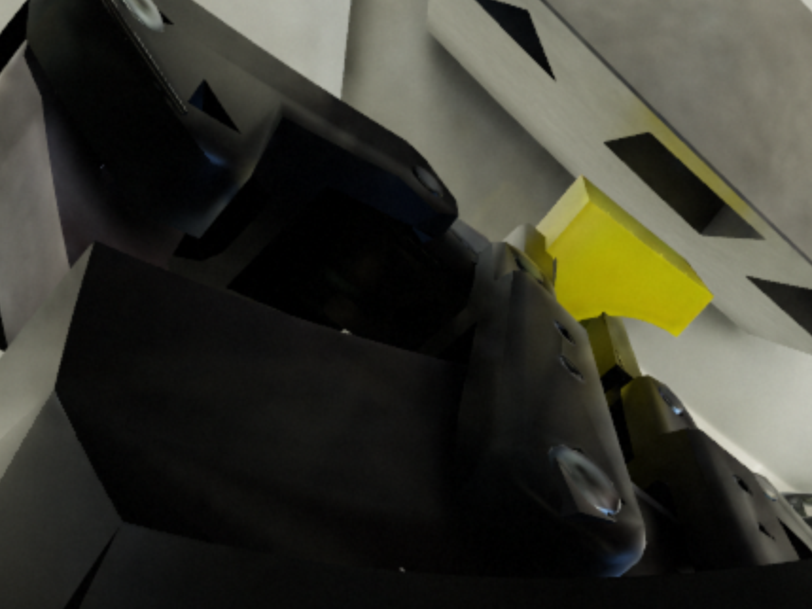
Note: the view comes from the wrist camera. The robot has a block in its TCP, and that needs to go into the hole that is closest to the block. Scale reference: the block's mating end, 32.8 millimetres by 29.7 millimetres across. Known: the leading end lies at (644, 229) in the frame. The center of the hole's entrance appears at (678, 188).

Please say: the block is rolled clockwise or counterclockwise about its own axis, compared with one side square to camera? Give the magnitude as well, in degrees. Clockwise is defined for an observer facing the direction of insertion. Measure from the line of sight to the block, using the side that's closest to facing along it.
13° clockwise

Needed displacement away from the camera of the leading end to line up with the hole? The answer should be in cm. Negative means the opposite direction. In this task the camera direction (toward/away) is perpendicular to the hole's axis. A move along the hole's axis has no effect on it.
-0.2

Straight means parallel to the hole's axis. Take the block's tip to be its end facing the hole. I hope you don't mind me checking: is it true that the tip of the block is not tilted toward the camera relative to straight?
No

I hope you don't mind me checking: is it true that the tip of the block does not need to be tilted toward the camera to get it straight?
Yes

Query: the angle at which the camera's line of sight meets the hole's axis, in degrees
76

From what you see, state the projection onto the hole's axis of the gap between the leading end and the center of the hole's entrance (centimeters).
1.0

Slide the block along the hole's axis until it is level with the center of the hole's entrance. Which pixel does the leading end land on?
(677, 190)
